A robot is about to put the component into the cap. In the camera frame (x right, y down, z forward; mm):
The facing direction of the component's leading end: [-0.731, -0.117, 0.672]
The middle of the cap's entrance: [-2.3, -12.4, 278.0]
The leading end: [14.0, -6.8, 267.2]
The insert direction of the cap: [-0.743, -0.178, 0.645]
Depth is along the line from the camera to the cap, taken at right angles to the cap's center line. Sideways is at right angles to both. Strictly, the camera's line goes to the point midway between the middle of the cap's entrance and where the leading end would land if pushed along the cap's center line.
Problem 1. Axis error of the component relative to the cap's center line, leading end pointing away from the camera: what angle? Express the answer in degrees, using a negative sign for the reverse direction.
2

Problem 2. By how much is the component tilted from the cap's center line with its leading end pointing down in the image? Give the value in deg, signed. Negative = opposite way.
3

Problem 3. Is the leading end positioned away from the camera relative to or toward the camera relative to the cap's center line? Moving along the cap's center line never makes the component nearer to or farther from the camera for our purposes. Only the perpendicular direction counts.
Away

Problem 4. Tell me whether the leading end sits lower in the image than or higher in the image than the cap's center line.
Lower
